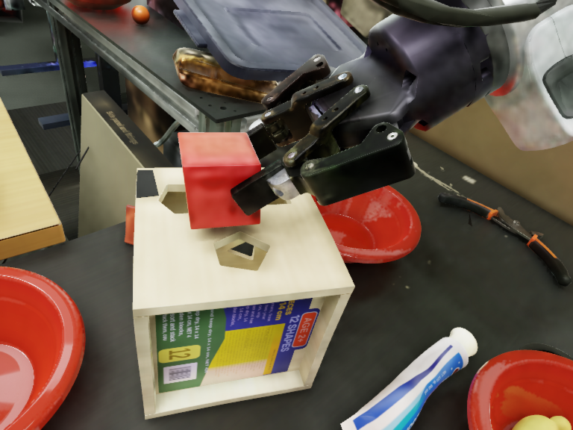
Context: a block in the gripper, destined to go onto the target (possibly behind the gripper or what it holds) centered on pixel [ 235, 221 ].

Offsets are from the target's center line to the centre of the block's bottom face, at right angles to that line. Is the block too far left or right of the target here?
left
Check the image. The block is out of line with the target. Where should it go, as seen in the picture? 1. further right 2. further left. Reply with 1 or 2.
1
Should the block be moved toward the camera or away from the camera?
away from the camera
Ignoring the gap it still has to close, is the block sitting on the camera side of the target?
Yes
